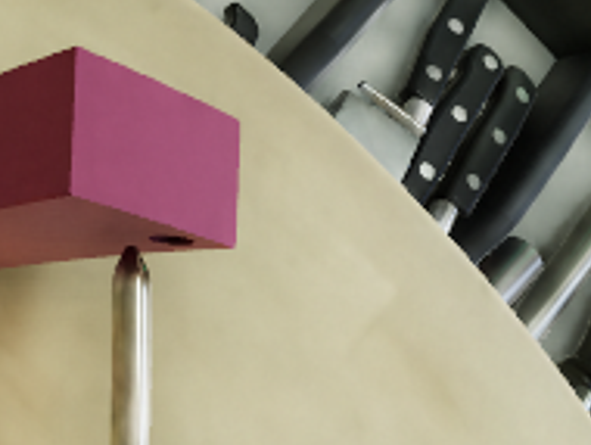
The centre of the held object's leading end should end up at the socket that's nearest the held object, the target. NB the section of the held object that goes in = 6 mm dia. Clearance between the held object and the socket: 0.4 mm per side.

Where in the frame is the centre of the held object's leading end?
[131, 246]
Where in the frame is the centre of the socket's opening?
[171, 240]
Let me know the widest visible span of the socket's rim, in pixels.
46 px
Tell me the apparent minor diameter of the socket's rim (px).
9 px
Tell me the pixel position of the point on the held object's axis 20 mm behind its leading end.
[131, 374]
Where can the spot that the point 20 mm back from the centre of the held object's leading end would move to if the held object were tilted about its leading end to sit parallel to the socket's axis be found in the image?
[123, 373]
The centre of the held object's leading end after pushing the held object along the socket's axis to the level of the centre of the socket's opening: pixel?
[131, 236]
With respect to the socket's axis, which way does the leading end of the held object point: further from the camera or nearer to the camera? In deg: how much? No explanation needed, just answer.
0°
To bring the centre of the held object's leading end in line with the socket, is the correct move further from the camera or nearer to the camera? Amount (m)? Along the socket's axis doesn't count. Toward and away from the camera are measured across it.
Unclear from this view: probably between 0.0030 m nearer and 0.0080 m further. I'd look again from closer, or from another side.
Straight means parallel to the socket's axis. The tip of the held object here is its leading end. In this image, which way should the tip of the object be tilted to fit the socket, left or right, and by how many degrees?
Right, 3 degrees
